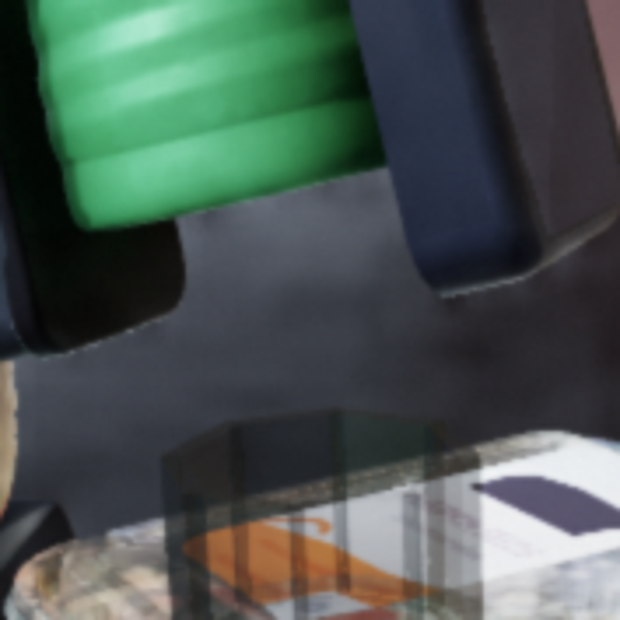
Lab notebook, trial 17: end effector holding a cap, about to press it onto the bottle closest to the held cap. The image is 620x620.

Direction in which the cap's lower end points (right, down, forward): [0.22, 0.95, 0.21]
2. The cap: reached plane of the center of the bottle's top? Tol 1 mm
No
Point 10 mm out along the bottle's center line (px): (309, 306)
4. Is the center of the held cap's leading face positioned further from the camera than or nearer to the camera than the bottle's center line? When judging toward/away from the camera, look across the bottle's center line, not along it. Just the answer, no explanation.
Further
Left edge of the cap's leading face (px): (74, 235)
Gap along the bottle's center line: 17 mm
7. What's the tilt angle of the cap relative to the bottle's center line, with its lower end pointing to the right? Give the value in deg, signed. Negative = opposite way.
9
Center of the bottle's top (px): (316, 455)
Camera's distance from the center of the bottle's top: 14.5 cm
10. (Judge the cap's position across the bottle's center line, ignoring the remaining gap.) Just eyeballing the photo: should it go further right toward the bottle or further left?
It should go further right.
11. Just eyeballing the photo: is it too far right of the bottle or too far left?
It's too far left.
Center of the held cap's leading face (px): (271, 190)
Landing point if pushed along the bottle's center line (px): (285, 449)
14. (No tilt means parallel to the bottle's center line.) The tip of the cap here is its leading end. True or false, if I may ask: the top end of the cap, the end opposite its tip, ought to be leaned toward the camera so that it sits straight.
True
